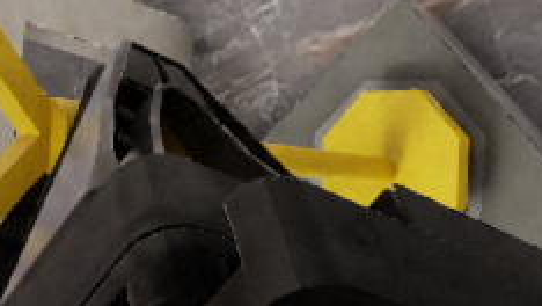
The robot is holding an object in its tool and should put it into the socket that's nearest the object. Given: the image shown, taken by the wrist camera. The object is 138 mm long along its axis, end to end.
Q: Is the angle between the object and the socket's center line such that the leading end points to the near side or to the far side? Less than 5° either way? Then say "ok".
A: near side

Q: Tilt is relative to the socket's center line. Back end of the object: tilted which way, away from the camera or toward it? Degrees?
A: Away from the camera, 7°

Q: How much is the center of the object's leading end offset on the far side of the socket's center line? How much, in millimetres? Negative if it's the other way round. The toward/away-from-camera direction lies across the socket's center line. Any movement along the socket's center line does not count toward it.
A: -3.1

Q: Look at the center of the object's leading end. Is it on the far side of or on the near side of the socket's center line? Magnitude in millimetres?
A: 3.1 mm to the near side

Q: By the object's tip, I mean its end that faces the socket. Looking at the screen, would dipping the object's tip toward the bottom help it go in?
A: Yes
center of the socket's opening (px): (394, 172)
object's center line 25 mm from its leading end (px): (338, 166)
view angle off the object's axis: 32°
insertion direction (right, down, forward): [0.45, 0.10, 0.89]
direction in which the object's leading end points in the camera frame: [0.57, 0.04, 0.82]
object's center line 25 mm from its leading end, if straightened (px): (352, 159)
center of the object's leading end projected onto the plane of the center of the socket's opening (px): (405, 174)
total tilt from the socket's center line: 9°
